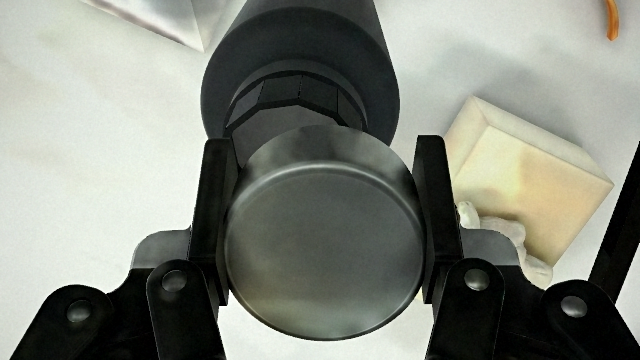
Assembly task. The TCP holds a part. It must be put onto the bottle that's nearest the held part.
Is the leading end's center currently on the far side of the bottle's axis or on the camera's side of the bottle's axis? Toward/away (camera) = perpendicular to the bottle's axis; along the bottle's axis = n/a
far side
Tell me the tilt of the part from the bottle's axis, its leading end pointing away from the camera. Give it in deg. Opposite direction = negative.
1
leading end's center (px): (325, 212)
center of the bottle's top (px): (290, 171)
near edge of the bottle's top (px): (295, 98)
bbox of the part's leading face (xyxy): [232, 124, 419, 291]
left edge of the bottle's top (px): (213, 166)
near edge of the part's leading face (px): (333, 124)
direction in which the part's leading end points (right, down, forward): [0.04, -0.41, 0.91]
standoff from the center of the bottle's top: 15.4 mm
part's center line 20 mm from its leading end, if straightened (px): (324, 252)
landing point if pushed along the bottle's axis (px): (325, 186)
